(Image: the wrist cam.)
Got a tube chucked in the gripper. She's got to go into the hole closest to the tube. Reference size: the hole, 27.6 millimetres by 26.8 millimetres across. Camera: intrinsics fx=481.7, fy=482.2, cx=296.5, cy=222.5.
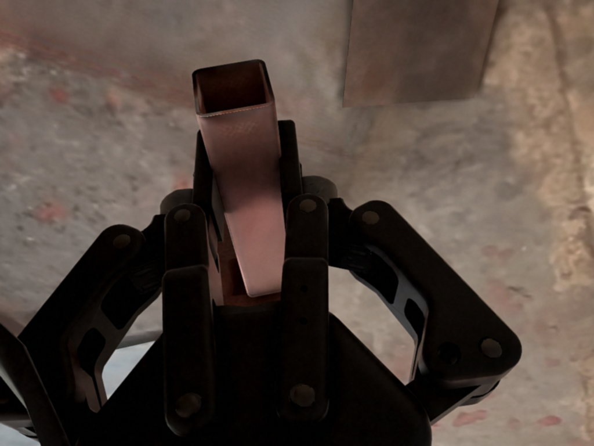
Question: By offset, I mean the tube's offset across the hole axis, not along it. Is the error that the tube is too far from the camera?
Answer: No
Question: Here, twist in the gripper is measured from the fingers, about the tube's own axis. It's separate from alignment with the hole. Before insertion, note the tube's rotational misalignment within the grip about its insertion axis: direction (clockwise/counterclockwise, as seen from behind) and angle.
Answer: Counterclockwise, 7°
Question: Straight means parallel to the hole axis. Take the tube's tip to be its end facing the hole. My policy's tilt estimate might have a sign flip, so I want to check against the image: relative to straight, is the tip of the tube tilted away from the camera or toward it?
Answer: The tip is tilted away from the camera.
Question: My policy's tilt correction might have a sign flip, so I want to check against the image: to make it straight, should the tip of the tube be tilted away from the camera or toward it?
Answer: The tip should be tilted toward the camera.
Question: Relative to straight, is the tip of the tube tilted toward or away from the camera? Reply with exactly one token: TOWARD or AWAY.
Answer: AWAY
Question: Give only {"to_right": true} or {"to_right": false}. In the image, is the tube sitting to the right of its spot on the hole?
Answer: {"to_right": true}
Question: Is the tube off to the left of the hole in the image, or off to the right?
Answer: It's off to the right.
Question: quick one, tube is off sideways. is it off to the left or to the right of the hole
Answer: to the right
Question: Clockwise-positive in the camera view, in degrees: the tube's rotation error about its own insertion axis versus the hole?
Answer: -10°
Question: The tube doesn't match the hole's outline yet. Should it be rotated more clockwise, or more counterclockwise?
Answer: It should be rotated more clockwise.
